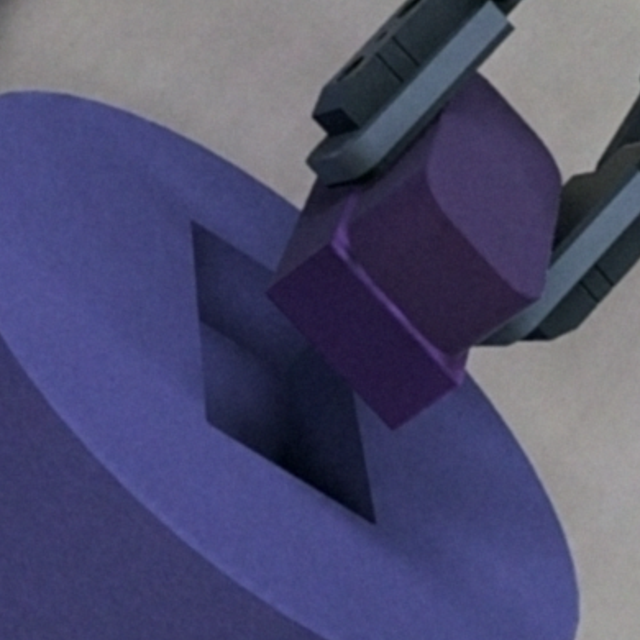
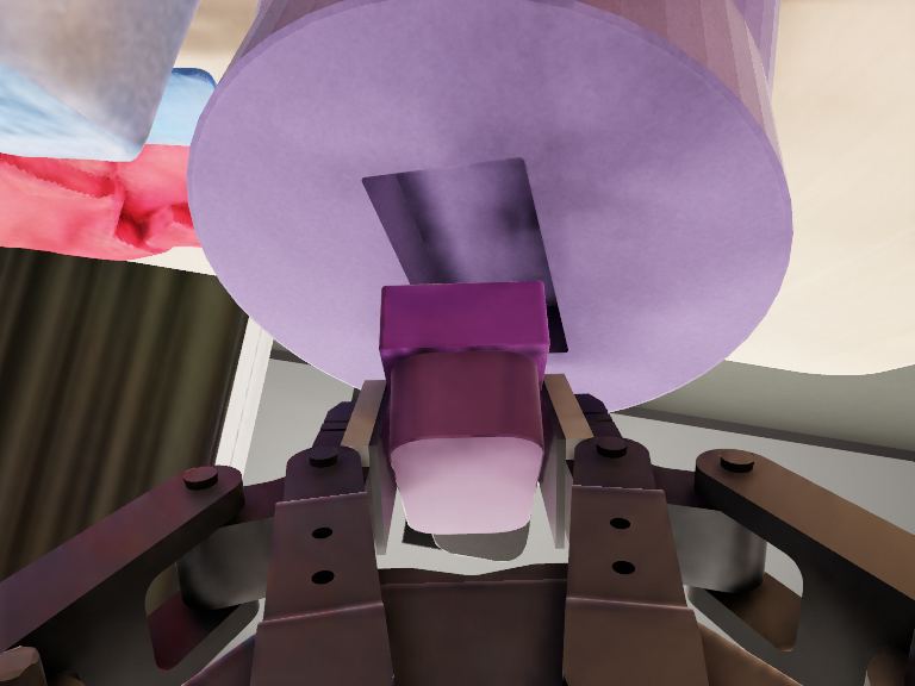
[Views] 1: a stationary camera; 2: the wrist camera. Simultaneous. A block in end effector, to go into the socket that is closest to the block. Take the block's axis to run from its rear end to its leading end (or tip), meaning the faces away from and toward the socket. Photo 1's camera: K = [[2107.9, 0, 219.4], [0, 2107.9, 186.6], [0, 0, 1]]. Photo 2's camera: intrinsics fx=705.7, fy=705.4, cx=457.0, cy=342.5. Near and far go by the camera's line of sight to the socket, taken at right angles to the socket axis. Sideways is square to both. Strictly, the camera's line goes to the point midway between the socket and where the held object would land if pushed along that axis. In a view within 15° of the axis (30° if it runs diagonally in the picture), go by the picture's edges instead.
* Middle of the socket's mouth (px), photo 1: (278, 362)
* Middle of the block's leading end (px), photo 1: (358, 279)
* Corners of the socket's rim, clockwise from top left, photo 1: (190, 218), (338, 313), (377, 527), (205, 422)
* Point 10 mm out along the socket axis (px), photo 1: (312, 324)
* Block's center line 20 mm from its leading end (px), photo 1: (445, 215)
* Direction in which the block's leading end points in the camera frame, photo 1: [-0.71, 0.57, 0.42]
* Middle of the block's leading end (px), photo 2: (463, 360)
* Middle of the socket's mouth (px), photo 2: (476, 275)
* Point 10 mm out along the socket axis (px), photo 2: (471, 306)
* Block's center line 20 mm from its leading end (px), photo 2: (466, 440)
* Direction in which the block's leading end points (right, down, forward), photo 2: [-0.02, -0.86, 0.51]
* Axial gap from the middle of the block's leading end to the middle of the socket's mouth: 23 mm
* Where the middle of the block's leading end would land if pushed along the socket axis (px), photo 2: (476, 285)
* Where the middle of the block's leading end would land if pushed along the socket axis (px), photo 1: (275, 371)

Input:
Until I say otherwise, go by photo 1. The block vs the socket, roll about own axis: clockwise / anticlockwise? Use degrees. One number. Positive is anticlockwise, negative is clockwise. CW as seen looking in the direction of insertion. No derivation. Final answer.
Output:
-14

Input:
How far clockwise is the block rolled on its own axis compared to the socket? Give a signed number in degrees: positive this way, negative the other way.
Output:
14

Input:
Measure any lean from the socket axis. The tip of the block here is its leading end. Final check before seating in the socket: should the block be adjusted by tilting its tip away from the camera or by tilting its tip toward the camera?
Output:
It should be adjusted by tilting its tip 4° toward the camera.

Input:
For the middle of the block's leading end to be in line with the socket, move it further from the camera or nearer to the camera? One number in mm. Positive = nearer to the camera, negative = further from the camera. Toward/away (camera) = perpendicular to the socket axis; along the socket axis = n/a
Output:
-4

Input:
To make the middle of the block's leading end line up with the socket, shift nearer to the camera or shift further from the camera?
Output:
Further

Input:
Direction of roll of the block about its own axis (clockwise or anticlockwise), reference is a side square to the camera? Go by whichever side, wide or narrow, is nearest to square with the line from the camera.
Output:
Anticlockwise

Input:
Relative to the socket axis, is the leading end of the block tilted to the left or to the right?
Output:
Left

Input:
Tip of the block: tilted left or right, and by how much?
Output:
Left by 10°

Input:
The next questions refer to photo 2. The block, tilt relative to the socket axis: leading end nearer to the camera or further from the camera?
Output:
Nearer

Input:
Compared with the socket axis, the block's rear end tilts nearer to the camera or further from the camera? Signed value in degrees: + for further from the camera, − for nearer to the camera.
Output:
5
